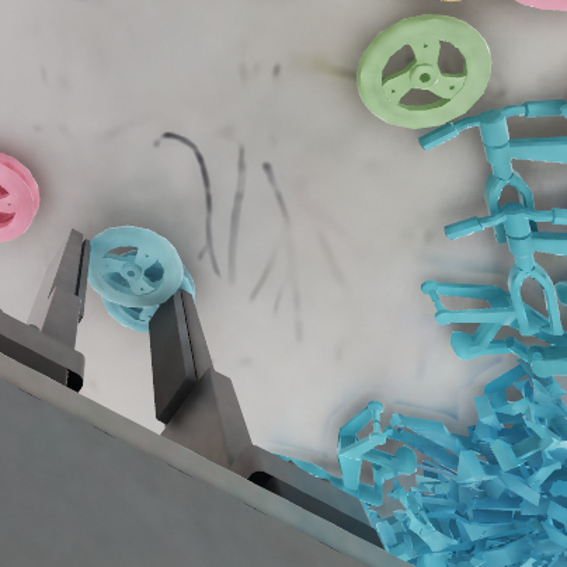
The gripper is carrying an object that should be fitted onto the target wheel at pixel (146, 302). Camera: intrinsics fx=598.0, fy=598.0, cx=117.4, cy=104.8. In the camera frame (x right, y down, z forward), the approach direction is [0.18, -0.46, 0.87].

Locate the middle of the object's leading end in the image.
[133, 262]

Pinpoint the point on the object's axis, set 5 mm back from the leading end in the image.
[131, 273]

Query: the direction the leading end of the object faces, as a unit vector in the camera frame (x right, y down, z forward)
[0.17, -0.47, 0.87]

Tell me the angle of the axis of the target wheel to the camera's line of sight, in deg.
46°

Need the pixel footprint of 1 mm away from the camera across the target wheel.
2.3

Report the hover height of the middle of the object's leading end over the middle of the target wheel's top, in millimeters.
1.4 mm

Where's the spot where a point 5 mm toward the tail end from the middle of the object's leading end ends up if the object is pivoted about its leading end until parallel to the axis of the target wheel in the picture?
[130, 273]

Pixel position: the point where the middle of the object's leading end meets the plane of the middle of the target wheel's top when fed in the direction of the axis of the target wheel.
[134, 259]

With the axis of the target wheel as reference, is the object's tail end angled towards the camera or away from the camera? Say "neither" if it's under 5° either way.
neither

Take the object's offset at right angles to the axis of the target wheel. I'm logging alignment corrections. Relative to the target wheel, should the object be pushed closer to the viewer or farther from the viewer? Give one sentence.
It should be pushed farther from the viewer.

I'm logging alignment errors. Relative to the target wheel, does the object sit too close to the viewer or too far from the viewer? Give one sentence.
It sits too close to the viewer.

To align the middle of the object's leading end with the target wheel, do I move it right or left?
Right

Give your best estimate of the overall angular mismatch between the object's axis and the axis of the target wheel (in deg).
1°

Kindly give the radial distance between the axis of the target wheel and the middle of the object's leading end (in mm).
17.9 mm
